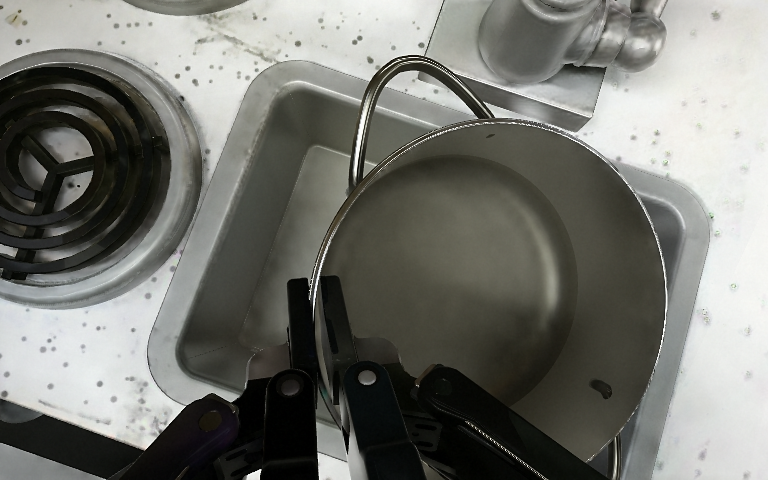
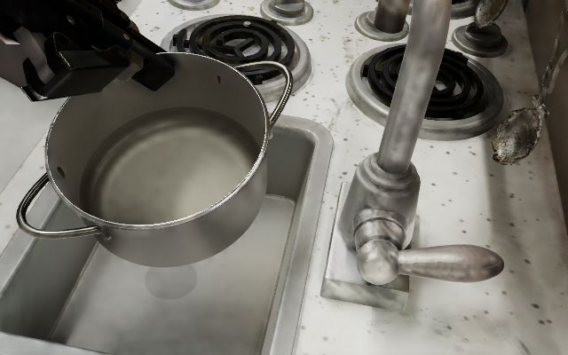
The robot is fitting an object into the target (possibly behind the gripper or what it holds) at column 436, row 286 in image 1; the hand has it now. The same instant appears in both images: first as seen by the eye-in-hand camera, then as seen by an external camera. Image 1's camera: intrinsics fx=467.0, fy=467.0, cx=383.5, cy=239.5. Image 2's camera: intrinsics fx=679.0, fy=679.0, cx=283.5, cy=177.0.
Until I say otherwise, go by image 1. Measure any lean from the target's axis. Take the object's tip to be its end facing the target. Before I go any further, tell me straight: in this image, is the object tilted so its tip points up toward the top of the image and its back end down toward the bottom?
Yes
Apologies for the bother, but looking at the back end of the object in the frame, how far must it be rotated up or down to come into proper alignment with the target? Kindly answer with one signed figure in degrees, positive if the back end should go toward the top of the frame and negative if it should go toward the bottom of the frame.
+10°
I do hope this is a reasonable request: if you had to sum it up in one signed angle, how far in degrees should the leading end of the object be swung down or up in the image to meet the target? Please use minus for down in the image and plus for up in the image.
-10°
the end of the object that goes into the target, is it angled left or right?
left
